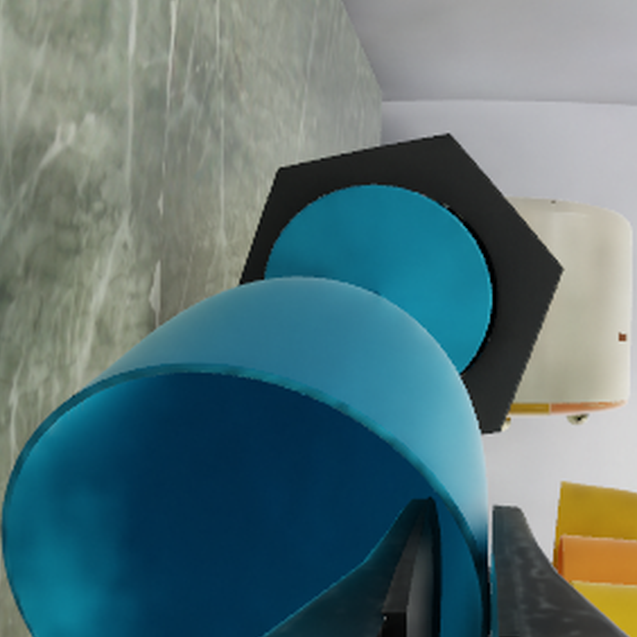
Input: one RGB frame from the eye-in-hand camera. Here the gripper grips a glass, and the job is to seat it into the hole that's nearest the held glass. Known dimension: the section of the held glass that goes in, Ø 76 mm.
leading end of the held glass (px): (376, 297)
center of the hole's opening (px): (388, 297)
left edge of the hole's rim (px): (282, 299)
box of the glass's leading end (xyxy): [265, 184, 491, 402]
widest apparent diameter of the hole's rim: 215 px
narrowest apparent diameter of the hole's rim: 214 px
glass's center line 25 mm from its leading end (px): (364, 321)
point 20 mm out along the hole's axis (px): (380, 299)
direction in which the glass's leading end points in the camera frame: [0.07, -0.50, 0.86]
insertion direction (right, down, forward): [0.06, -0.25, 0.97]
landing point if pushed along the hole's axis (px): (385, 295)
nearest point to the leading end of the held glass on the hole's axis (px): (379, 299)
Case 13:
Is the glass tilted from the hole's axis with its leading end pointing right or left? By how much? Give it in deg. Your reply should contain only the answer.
right, 0.5°
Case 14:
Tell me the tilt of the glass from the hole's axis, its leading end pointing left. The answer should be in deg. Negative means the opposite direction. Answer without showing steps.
-0.5
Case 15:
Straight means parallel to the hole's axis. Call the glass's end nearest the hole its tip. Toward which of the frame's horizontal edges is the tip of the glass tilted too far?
Toward the top edge
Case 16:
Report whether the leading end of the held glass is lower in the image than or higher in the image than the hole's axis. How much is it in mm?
higher, 0.7 mm
